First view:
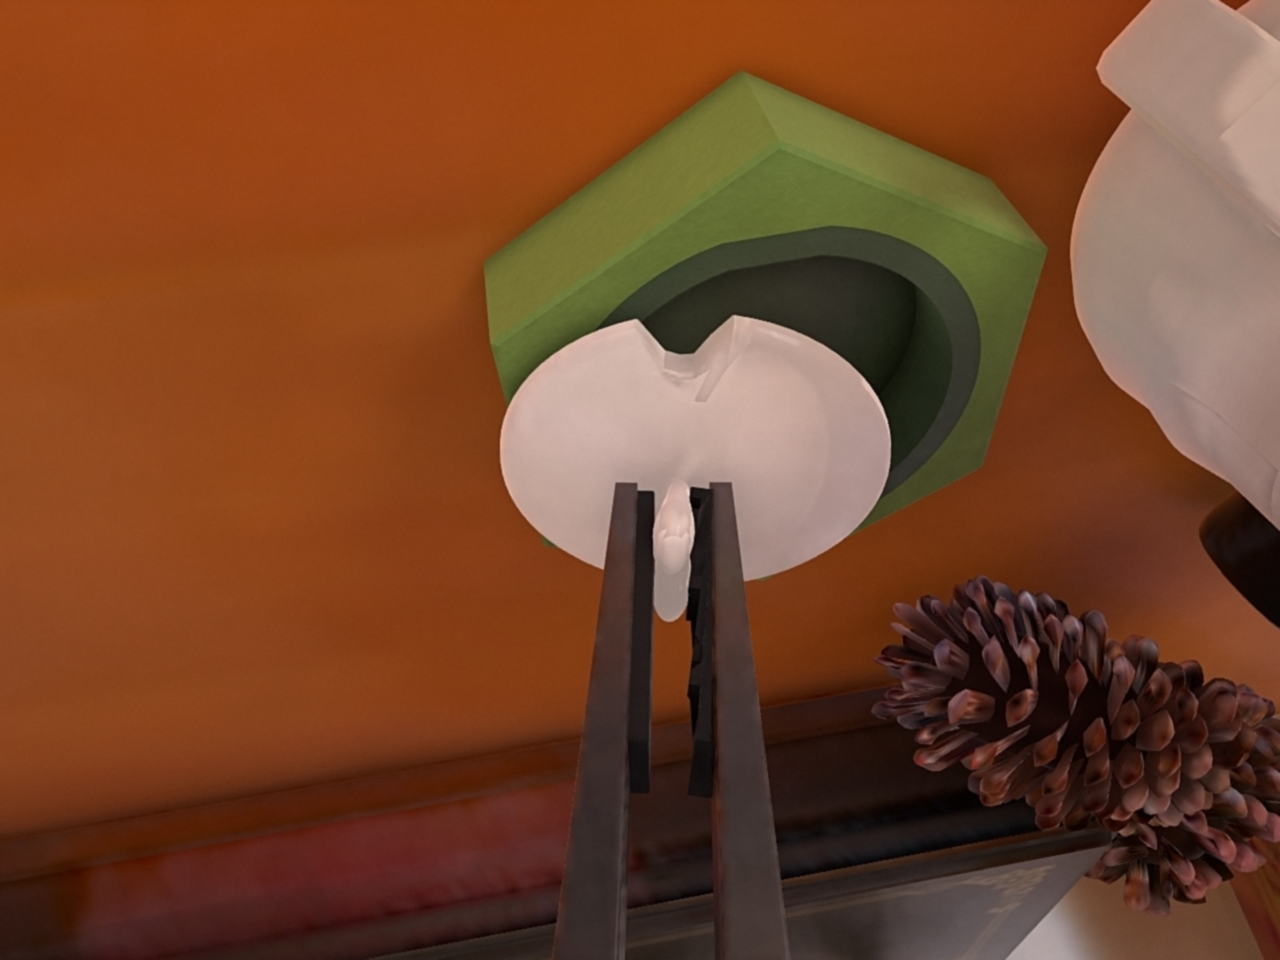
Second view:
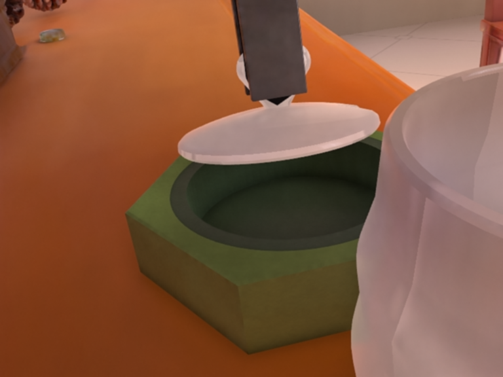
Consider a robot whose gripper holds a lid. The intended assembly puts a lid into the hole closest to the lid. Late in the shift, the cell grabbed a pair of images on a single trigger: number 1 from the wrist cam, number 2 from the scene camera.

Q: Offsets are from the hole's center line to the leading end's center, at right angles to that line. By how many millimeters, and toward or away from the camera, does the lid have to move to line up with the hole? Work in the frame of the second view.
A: 17.5 mm toward the camera.

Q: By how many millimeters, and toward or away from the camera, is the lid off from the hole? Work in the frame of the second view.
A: 17.5 mm away from the camera.

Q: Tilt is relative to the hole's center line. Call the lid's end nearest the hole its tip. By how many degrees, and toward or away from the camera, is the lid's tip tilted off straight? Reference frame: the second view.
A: 11 degrees, toward the camera.

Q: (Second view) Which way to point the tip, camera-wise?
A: Away from the camera.

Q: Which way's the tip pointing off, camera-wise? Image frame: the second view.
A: Toward the camera.

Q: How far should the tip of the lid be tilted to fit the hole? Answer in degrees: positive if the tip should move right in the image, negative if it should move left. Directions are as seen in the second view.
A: -3°

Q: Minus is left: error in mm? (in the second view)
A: -3.9 mm
